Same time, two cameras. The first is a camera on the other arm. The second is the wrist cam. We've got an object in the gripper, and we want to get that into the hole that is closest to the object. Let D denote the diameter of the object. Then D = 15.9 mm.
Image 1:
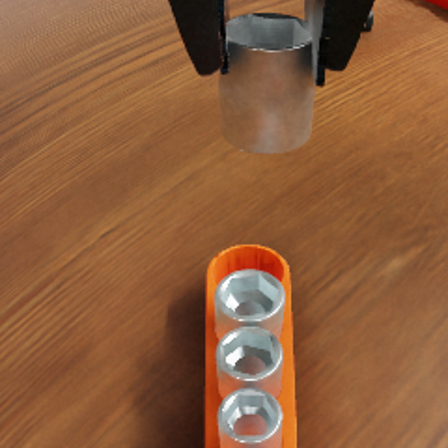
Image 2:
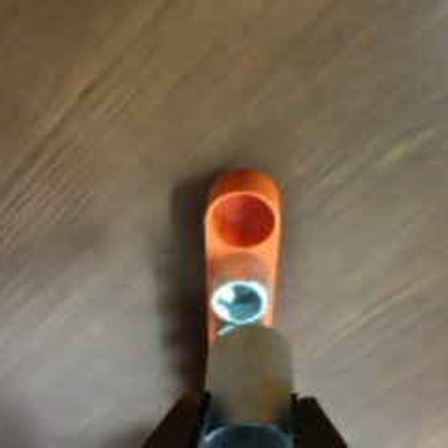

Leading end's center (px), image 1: [265, 131]
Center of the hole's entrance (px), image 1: [248, 270]
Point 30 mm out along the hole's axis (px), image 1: [247, 166]
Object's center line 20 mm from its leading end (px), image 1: [269, 32]
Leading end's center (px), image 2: [250, 352]
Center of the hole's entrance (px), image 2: [242, 221]
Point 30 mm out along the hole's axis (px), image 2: [236, 306]
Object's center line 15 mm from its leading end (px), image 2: [249, 422]
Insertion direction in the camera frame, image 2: [-0.01, -0.51, 0.86]
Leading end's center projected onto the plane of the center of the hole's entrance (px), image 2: [254, 229]
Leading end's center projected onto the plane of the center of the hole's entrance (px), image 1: [262, 277]
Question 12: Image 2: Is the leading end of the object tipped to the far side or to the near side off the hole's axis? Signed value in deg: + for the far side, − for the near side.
0
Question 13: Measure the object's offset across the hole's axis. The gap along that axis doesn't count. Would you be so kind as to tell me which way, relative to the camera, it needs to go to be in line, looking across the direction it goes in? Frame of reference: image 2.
Toward the camera
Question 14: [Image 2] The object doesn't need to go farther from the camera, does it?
No, it doesn't.
